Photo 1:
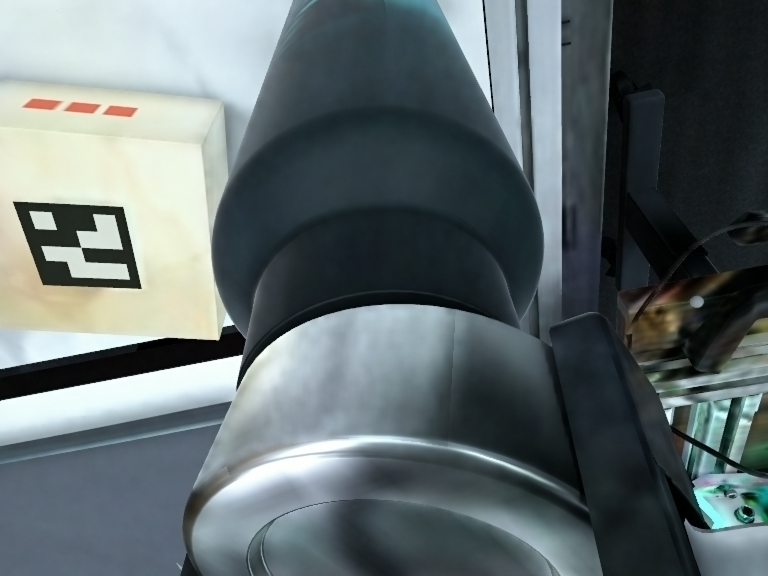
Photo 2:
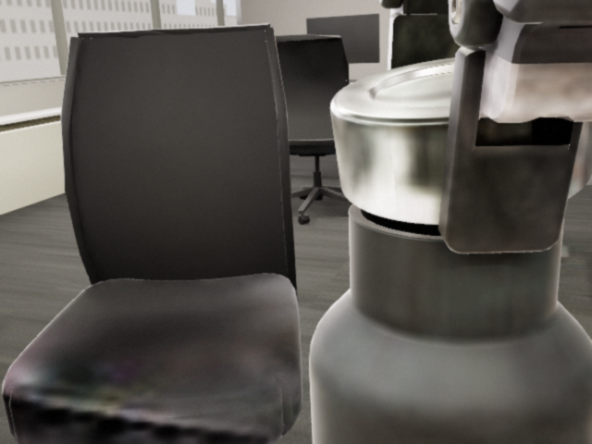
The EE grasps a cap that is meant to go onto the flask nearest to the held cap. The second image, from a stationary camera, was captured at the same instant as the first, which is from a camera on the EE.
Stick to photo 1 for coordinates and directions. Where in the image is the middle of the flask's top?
(387, 407)
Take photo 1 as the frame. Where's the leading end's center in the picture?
(417, 446)
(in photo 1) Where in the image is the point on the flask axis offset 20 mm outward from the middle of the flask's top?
(395, 523)
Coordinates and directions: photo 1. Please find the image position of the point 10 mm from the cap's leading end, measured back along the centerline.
(411, 504)
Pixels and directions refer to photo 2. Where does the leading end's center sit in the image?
(459, 173)
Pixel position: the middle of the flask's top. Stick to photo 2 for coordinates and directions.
(451, 207)
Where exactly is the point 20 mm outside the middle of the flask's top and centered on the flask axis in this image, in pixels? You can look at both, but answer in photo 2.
(454, 122)
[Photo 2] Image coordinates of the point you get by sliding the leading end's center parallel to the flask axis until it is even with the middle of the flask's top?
(458, 203)
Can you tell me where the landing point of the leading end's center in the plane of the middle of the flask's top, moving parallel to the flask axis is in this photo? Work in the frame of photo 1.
(413, 407)
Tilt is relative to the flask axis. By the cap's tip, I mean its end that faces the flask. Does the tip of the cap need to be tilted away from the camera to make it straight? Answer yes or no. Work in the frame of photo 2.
no
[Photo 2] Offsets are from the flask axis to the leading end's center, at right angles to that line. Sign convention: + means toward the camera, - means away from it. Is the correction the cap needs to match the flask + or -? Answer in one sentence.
The correction is +.
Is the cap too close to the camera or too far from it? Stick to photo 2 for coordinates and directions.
Too far
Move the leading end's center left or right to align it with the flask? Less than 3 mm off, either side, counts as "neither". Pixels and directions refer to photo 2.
neither
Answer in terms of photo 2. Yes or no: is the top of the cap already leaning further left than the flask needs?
yes
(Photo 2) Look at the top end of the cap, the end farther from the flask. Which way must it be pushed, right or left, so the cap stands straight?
Right
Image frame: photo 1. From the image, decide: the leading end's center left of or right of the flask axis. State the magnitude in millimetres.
4.2 mm right
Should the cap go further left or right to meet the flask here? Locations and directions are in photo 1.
left
